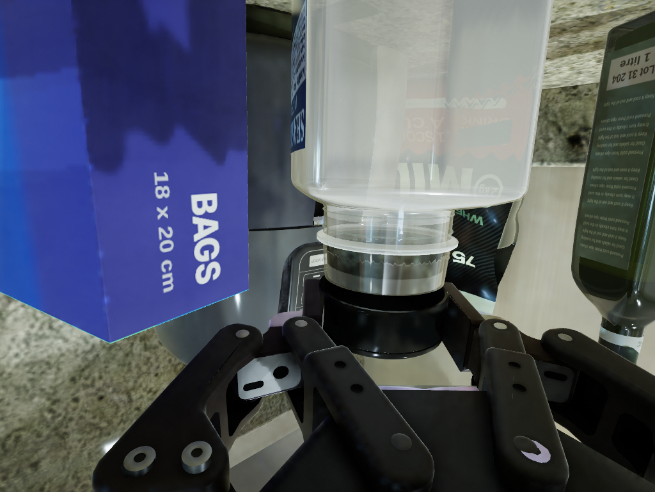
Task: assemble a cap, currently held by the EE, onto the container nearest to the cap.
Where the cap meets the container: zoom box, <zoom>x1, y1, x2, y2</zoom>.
<zoom>260, 170, 480, 390</zoom>
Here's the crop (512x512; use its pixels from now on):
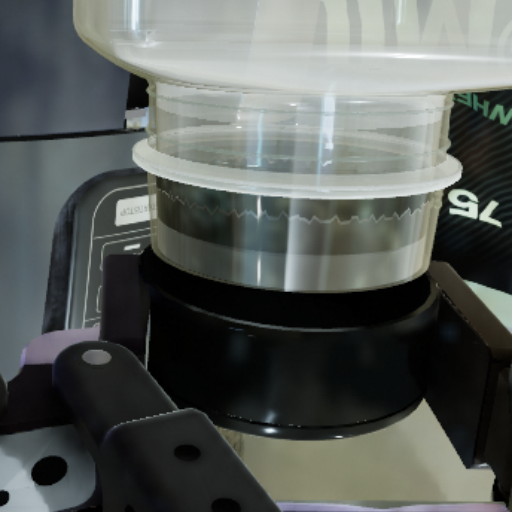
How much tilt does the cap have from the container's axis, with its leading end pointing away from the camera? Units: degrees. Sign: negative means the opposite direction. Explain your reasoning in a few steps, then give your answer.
Leading end at (284, 267)
10 mm back along its center line: (280, 317)
If it were straight, that would be at (281, 319)
The difference has a component of 1.1 px away from the camera
At about 1.92 px/mm, that's 1.1 / 1.92 = 0.6 mm
Its back end leans asin(0.6 / 10) = 3° that way, so its leading end points towards the camera
So: -3
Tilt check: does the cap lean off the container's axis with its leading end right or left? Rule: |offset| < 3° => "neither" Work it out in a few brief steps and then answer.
Leading end at (284, 267)
10 mm back along its center line: (280, 317)
If it were straight, that would be at (281, 319)
The difference has a component of 1.2 px left
At about 5.44 px/mm, that's 1.2 / 5.44 = 0.2 mm
Its back end leans asin(0.2 / 10) = 1° that way, so its leading end points right
So: neither
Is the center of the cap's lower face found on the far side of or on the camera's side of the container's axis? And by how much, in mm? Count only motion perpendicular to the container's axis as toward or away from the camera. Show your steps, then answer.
Leading end at (284, 267), container at (287, 247)
Gap along the axis ≈ 5.1 mm
Pushed straight on, it lands at (286, 241)
Its miss has a component of 6.0 px away from the camera
Scale that way ≈ 1.52 px/mm
Offset = 6.0 / 1.52 = 3.9 mm
So: Far side, 3.9 mm
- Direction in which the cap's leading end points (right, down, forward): [0.04, -0.96, -0.26]
